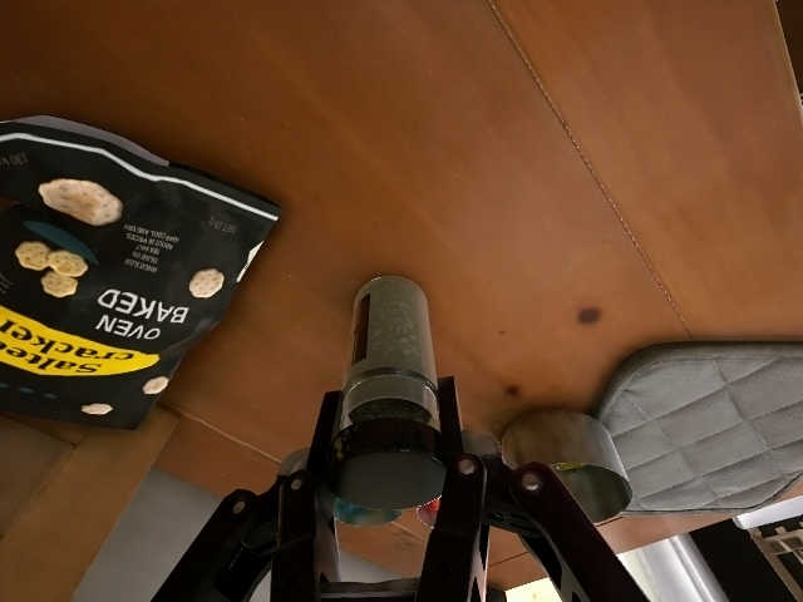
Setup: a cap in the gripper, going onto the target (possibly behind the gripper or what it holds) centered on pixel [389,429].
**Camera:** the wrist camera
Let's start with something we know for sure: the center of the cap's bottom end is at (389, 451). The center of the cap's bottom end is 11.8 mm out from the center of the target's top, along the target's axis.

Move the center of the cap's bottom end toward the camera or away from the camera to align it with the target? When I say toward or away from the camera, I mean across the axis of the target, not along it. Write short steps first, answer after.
Leading end at (389, 451), target at (389, 429)
Gap along the axis ≈ 11.8 mm
Pushed straight on, it lands at (389, 424)
Its miss has a component of 4.4 px toward the camera
Scale that way ≈ 1.56 px/mm
Offset = 4.4 / 1.56 = 2.8 mm
Final answer: away
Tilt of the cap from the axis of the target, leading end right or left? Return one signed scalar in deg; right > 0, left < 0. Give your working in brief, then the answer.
Leading end at (389, 451)
10 mm back along its center line: (389, 477)
If it were straight, that would be at (389, 476)
The difference has a component of 0.1 px right
At about 2.81 px/mm, that's 0.1 / 2.81 = 0.0 mm
Its tail end leans asin(0.0 / 10) = 0° that way
Final answer: 0
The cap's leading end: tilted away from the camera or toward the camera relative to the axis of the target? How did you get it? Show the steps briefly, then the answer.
Leading end at (389, 451)
10 mm back along its center line: (389, 477)
If it were straight, that would be at (389, 476)
The difference has a component of 1.2 px away from the camera
At about 1.57 px/mm, that's 1.2 / 1.57 = 0.8 mm
Its tail end leans asin(0.8 / 10) = 5° that way, so its leading end points toward the camera
Final answer: toward
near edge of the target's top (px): (390, 395)
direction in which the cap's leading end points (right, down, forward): [-0.02, -0.63, 0.78]
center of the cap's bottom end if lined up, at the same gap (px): (389, 455)
